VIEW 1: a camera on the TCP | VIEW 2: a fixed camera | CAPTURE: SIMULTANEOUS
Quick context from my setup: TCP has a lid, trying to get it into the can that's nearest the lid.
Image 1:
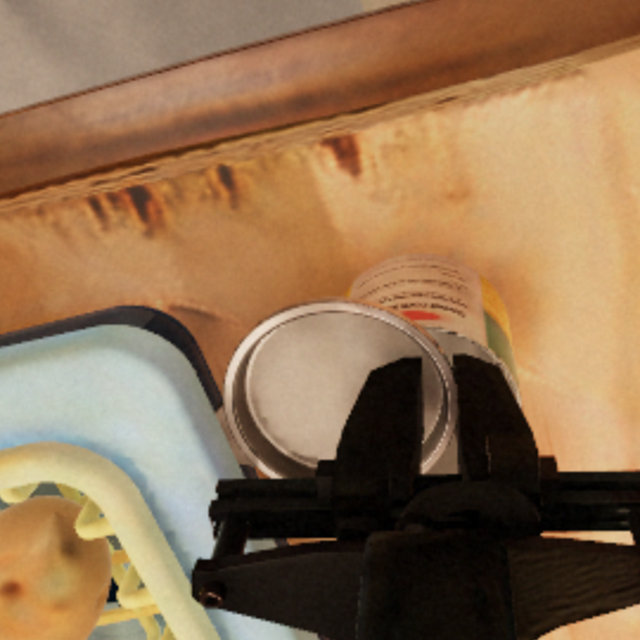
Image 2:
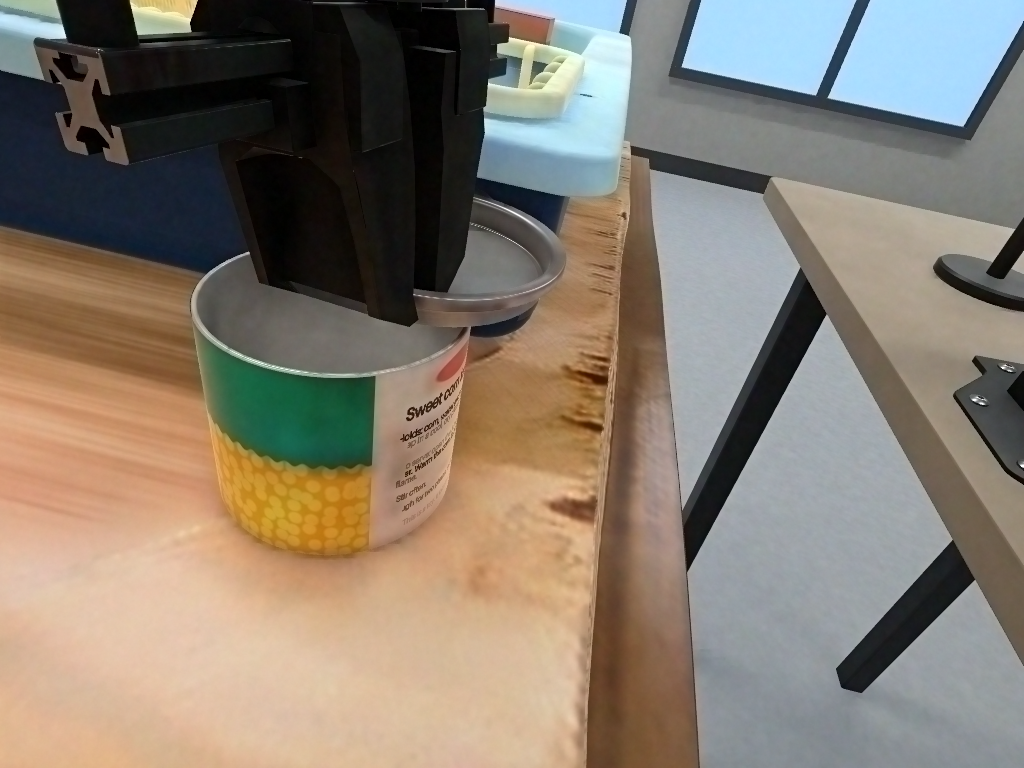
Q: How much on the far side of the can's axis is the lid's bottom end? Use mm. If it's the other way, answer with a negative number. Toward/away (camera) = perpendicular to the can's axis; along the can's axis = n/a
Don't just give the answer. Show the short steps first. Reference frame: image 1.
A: Image 1: leading end at (345, 390), can at (418, 418)
Image 2: leading end at (433, 266), can at (339, 297)
Let g be the gap along the axis, d the offset away from image 1's camera, and s the offset to the right in image 1
s ≈ -21.3 mm
In image 1 it looks -6.8 mm out along the axis: 0.55 g + 0.83 d + 0.07 s = -6.8
In image 2 it looks 8.1 mm out along the axis: 0.87 g + 0.35 d - 0.34 s = 8.1
Solving: g = 4.9 mm, d = -9.6 mm
Answer: -9.6
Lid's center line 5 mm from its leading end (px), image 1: (343, 399)
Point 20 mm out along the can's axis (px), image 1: (416, 460)
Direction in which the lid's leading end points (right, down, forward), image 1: [-0.02, -0.44, 0.90]
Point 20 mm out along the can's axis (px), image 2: (339, 211)
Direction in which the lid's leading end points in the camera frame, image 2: [-0.17, 0.79, 0.59]
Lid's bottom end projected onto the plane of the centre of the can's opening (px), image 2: (431, 283)
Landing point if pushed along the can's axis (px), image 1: (346, 381)
